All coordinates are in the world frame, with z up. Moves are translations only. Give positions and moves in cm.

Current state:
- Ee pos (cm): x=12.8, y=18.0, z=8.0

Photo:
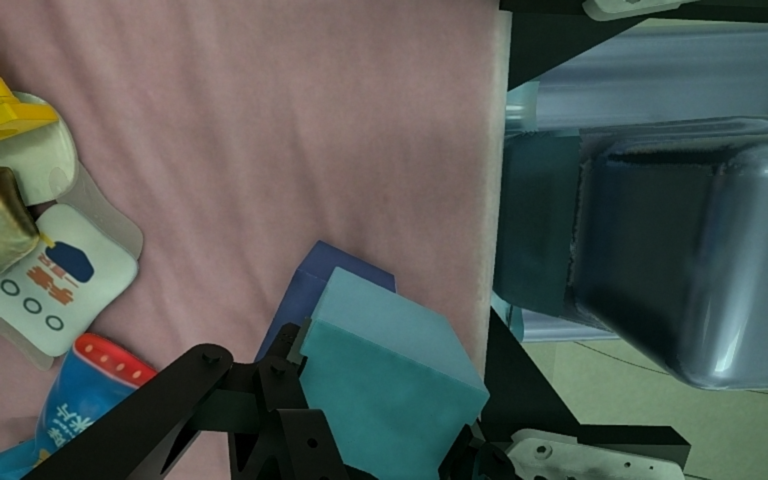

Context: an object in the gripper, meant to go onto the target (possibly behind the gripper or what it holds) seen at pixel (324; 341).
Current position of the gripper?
x=12.8, y=18.0, z=8.0

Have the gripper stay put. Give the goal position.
x=12.8, y=18.0, z=8.0
